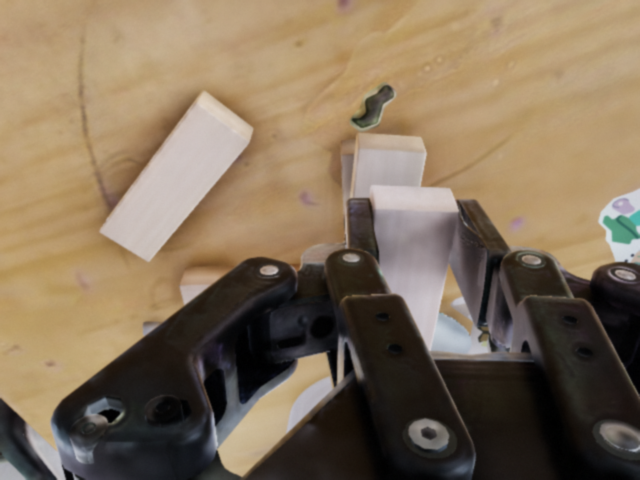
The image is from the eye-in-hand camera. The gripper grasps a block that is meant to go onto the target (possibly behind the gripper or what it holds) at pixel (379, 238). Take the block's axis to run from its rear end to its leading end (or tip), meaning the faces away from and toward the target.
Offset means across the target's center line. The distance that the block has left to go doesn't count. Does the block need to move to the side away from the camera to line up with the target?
Yes
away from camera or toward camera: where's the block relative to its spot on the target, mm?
toward camera, 2.2 mm
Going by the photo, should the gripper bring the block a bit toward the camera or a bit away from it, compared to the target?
A bit away from the camera, 2.2 mm.
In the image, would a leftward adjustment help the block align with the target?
Yes
